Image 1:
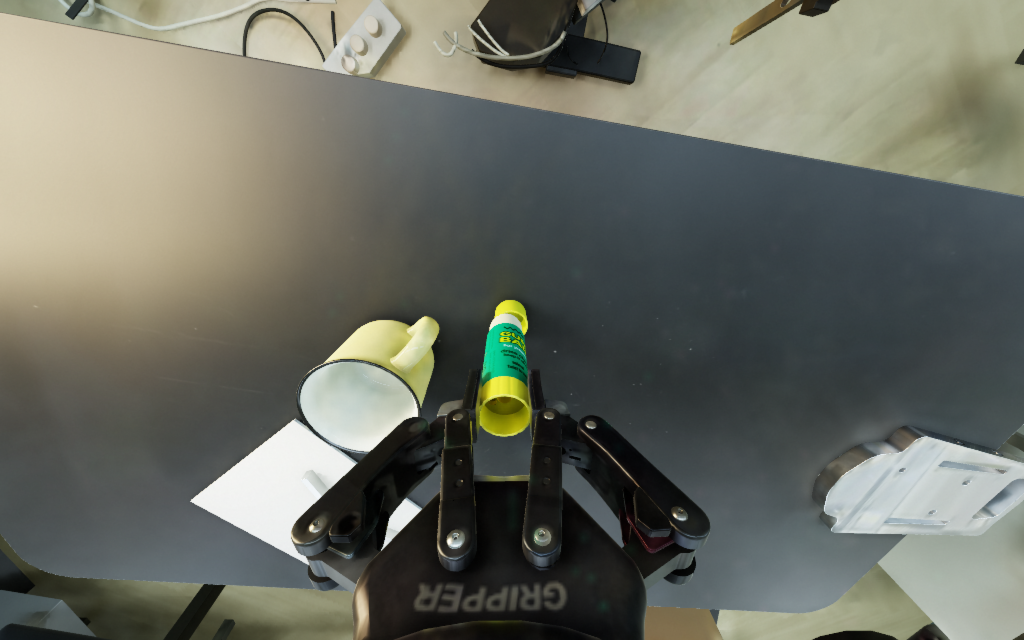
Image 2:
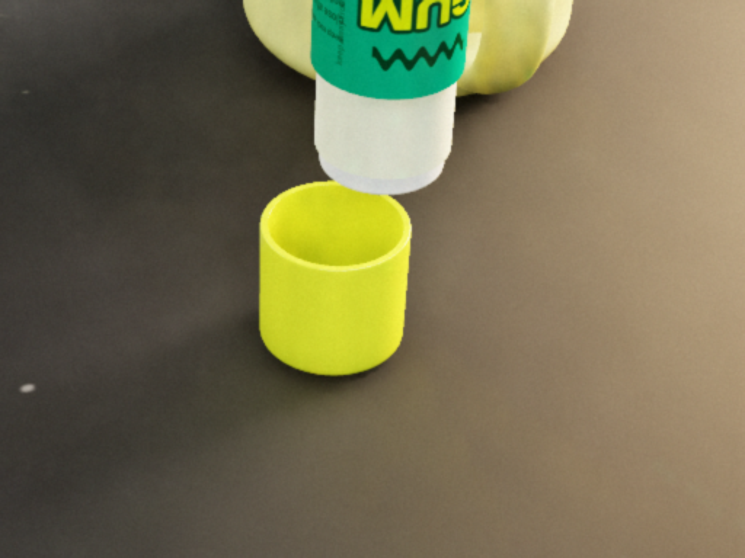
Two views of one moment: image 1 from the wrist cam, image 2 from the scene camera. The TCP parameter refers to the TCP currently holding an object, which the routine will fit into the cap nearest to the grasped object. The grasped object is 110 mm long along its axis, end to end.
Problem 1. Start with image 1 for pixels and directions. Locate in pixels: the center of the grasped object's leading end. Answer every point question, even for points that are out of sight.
[505, 326]
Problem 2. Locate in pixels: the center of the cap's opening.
[511, 326]
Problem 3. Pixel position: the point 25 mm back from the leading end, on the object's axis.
[505, 340]
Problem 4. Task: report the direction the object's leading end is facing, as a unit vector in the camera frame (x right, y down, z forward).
[-0.01, -0.42, 0.91]
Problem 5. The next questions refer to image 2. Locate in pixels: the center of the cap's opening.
[335, 224]
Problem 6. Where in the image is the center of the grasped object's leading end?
[381, 161]
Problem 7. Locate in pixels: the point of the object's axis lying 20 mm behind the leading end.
[386, 75]
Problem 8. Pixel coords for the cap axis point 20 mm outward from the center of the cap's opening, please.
[339, 142]
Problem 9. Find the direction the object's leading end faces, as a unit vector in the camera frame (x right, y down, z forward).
[-0.05, 0.80, 0.60]
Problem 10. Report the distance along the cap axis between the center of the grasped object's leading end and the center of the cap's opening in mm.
15.3 mm
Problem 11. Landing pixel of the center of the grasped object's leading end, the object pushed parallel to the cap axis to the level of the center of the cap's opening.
[377, 223]
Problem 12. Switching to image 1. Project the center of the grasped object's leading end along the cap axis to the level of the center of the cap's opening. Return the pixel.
[505, 319]
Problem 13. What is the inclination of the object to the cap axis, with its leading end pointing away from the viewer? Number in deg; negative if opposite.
0
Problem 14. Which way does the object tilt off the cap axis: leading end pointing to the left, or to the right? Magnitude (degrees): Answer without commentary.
1° right
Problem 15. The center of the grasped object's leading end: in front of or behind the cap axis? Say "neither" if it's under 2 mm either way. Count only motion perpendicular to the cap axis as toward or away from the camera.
In front
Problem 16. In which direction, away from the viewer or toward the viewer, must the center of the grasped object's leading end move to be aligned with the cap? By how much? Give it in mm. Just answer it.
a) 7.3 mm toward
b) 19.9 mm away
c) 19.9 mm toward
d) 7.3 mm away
d
